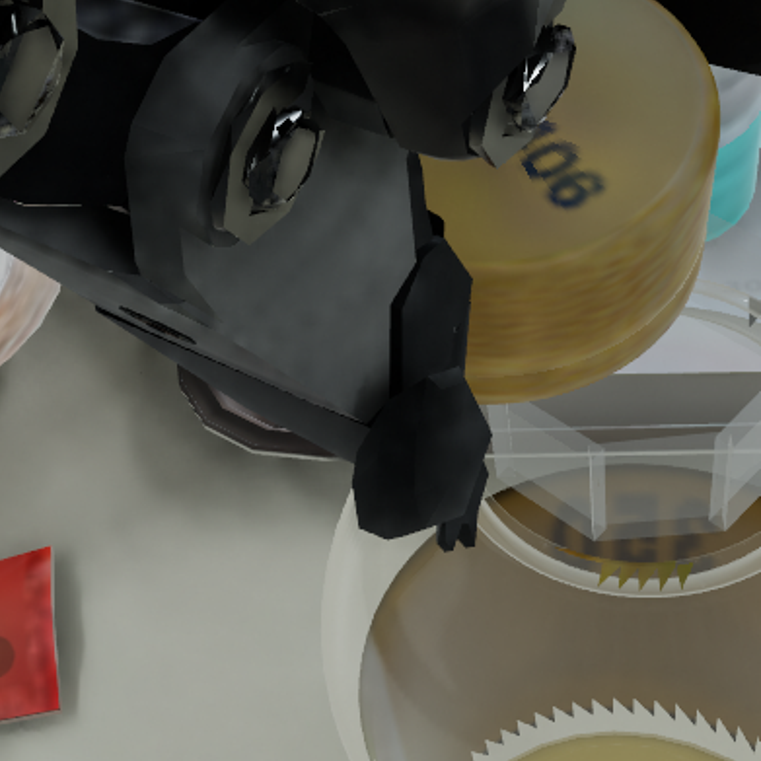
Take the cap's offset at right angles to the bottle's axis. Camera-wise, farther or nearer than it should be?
Farther
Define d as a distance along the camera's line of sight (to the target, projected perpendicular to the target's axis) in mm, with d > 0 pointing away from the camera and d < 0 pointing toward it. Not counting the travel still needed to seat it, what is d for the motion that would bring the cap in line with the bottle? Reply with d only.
-5.7
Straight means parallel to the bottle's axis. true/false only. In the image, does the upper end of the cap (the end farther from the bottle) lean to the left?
false
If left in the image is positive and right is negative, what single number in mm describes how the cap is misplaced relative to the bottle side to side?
+10.2 mm
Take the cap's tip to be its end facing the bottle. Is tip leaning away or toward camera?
away
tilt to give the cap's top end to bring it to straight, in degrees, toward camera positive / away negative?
-1.7°
